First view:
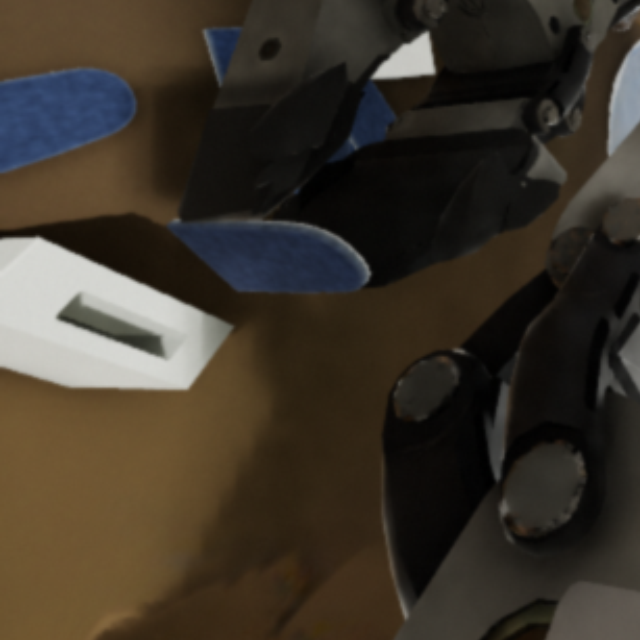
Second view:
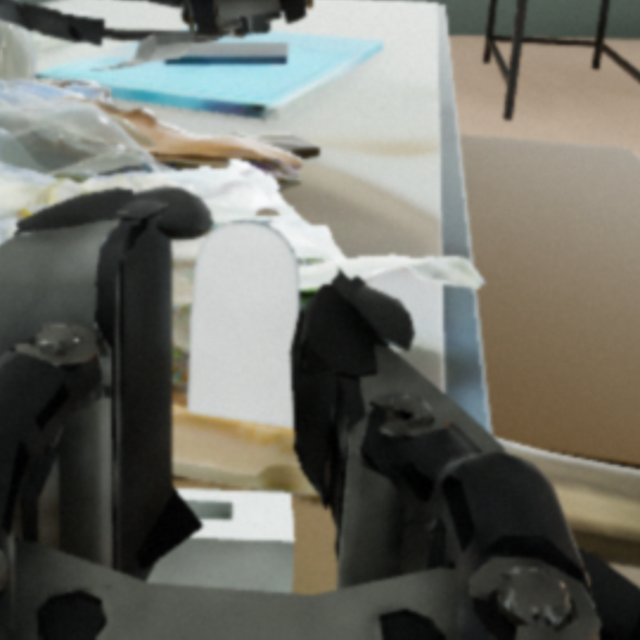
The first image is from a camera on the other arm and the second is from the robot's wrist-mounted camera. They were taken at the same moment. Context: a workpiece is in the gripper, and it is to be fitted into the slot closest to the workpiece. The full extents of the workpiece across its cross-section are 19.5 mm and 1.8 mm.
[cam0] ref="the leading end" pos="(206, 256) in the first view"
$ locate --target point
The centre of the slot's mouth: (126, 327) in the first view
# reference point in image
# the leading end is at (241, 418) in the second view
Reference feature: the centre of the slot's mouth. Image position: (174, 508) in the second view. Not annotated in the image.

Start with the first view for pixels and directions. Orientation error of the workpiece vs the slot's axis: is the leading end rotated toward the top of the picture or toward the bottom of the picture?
Up

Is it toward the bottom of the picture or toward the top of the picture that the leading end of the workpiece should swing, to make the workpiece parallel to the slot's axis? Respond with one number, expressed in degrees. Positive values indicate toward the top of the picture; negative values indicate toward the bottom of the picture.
-2
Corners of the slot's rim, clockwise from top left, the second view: (117, 497), (233, 501), (233, 520), (113, 516)
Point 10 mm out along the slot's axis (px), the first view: (163, 327)
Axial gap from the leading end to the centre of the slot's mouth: 26.7 mm

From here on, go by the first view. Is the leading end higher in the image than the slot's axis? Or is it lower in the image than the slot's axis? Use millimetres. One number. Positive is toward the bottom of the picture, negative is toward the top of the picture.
-13.3

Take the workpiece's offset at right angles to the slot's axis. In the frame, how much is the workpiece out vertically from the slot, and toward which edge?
13.3 mm, toward the top edge
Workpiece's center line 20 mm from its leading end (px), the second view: (245, 315)
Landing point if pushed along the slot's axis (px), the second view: (236, 542)

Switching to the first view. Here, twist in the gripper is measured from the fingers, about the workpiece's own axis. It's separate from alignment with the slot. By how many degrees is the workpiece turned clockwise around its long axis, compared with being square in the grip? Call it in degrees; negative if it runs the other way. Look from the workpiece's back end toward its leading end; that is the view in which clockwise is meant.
12
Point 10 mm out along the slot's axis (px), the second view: (174, 465)

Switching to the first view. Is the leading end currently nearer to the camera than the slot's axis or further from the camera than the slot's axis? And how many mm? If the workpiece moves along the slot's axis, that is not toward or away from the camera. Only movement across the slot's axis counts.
Nearer, 7.4 mm

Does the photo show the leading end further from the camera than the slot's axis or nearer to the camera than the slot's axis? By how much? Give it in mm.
Nearer, 7.4 mm
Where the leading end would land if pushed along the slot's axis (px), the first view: (104, 260)

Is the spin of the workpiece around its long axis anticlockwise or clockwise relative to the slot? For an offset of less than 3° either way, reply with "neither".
Clockwise

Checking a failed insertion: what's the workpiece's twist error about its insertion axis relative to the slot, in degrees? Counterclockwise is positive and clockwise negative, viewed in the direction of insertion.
-12°
